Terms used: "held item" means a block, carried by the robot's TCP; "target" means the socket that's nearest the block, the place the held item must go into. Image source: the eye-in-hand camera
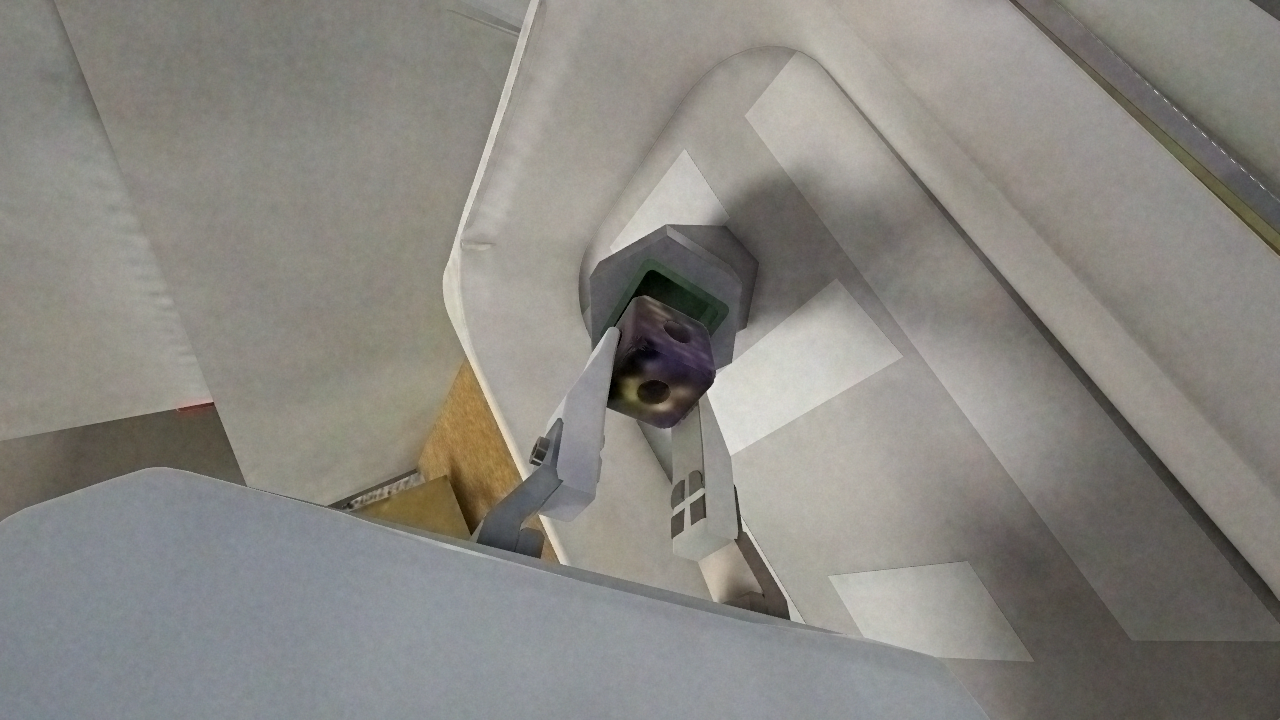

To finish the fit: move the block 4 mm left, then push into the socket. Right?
Not yet. That move goes the wrong way. Swing the block's rear end 13 deg closer to the camera, pivoting on its leading end. Shift the block 4 mm right. Then push it straight in.
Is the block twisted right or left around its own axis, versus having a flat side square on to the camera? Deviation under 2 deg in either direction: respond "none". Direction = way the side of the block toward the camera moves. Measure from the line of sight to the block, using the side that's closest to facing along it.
right
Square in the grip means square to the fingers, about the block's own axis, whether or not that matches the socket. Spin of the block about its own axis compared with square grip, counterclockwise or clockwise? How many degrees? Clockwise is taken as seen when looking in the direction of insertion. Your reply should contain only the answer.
counterclockwise, 1 deg
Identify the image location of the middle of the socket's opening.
[663, 323]
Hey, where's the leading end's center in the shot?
[653, 336]
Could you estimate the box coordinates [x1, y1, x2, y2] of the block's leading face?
[601, 289, 708, 377]
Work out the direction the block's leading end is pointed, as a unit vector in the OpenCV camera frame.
[0.02, -0.63, 0.78]
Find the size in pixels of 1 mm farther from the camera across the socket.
2.0
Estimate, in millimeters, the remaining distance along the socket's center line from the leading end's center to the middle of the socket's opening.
17 mm
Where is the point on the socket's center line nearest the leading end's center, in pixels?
[663, 337]
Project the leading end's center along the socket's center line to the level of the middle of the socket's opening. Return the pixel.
[653, 322]
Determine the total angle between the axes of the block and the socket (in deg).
13 deg
